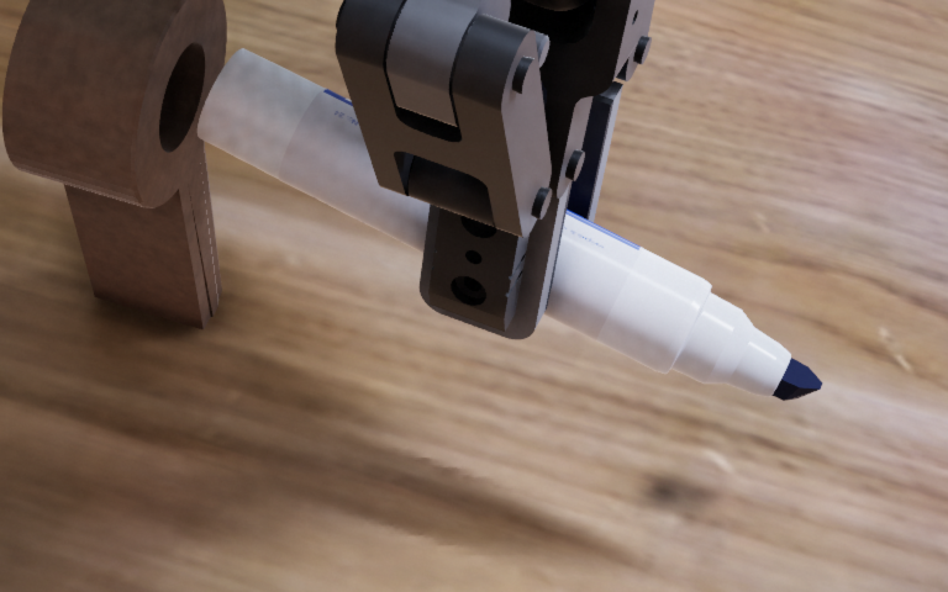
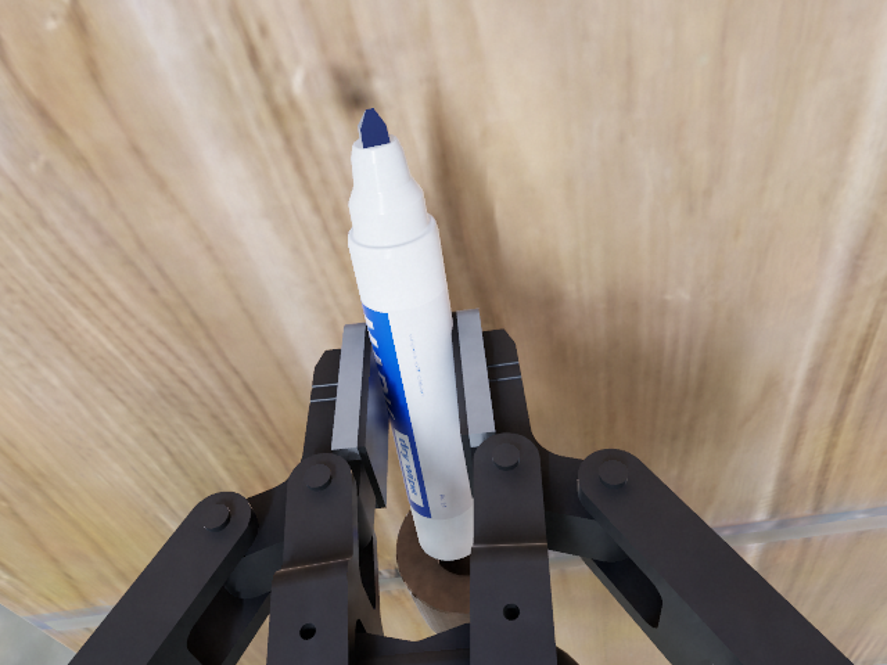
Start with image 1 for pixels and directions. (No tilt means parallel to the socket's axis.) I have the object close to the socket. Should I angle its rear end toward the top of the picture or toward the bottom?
Top

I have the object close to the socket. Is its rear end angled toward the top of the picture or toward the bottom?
Bottom

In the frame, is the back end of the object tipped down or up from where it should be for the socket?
down

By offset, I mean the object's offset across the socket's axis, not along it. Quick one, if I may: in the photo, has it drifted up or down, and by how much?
Up, 2.7 mm

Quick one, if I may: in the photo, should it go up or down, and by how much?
Down, 2.7 mm

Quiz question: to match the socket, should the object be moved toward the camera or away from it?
Toward it

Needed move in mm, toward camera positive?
2.5 mm

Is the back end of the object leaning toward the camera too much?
No

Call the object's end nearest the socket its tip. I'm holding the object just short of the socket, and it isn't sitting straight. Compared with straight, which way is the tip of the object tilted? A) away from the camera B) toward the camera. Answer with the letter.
B
